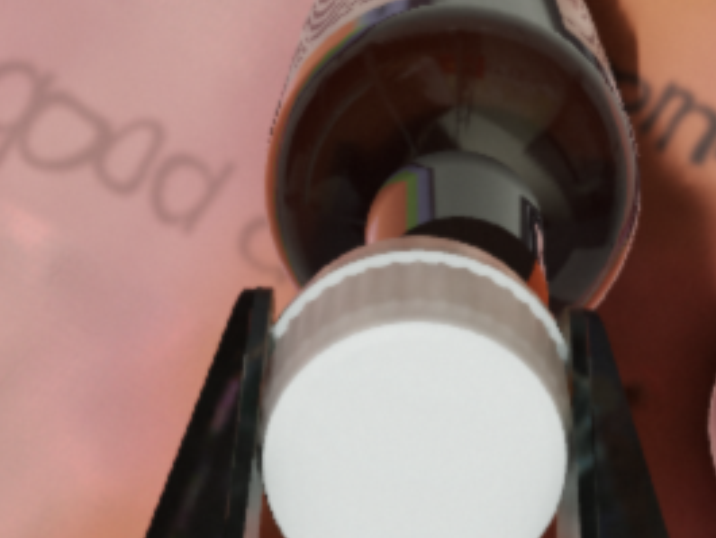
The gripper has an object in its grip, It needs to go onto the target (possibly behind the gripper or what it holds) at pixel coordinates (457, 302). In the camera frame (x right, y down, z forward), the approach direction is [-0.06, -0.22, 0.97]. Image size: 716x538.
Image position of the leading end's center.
(415, 368)
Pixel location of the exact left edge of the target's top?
(364, 304)
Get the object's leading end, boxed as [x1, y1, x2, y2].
[271, 232, 558, 498]
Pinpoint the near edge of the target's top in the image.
(456, 215)
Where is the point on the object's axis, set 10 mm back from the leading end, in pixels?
(415, 429)
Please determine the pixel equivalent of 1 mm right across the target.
12.7
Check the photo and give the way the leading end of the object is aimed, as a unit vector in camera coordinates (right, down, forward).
[-0.06, -0.23, 0.97]
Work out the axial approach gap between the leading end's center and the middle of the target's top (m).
0.009
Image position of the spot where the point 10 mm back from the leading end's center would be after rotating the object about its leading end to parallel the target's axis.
(414, 427)
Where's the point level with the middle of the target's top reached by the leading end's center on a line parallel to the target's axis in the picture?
(416, 322)
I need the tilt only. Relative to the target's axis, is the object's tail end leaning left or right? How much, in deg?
0°
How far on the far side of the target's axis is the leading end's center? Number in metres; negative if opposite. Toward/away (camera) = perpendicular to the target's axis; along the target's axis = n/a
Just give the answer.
0.002
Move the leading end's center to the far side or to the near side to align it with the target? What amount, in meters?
0.002 m to the near side
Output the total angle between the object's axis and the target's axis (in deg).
1
